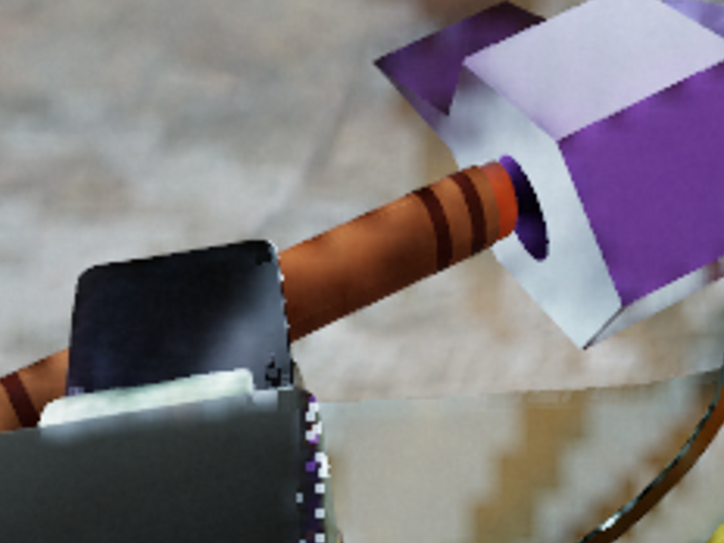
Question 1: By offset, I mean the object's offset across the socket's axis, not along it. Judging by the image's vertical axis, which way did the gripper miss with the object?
Up
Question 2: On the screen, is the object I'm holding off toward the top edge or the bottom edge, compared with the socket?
top
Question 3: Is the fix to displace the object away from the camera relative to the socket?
Yes
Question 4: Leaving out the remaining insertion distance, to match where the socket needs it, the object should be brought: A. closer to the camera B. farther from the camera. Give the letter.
B
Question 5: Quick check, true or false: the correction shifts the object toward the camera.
False
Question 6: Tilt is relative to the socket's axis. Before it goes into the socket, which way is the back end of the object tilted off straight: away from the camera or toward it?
The back end is tilted 7° toward the camera.
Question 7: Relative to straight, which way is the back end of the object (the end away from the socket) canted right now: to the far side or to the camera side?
Camera side
